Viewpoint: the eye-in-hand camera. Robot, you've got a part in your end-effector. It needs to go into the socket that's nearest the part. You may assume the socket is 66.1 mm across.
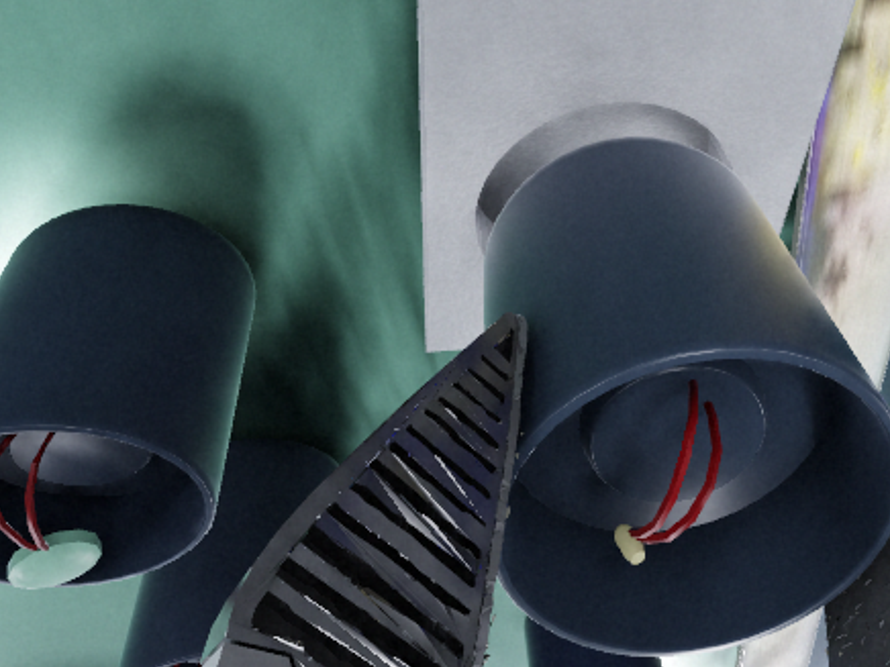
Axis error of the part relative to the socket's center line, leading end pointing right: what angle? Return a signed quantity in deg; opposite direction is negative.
1
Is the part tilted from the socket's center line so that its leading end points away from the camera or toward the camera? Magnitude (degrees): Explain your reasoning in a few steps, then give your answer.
If it were straight, the part would be seen about 47° from end-on
It's seen about 35° from end-on
Its rear end leans 47 - 35 = 12° toward the camera, so its leading end points away from the camera
So: 12° away
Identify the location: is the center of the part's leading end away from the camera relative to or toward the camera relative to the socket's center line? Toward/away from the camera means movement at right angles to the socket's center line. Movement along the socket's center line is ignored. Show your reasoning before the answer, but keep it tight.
Leading end at x=625, y=260, socket at x=607, y=213
Gap along the axis ≈ 23.3 mm
Pushed straight in, it lands at x=604, y=193
Its miss has a component of 19.2 px toward the camera
Scale that way ≈ 2.98 px/mm
Offset = 19.2 / 2.98 = 6.4 mm
So: toward
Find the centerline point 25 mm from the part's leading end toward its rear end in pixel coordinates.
x=646, y=330
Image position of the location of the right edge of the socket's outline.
x=733, y=173
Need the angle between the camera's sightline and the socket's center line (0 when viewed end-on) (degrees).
43
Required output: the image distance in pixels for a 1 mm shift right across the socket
4.0
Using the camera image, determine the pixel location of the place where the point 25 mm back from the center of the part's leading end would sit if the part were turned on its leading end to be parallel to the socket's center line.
x=653, y=348
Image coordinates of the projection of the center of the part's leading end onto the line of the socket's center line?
x=628, y=279
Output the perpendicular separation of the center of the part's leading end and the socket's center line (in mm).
6.5
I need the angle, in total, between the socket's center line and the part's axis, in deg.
12
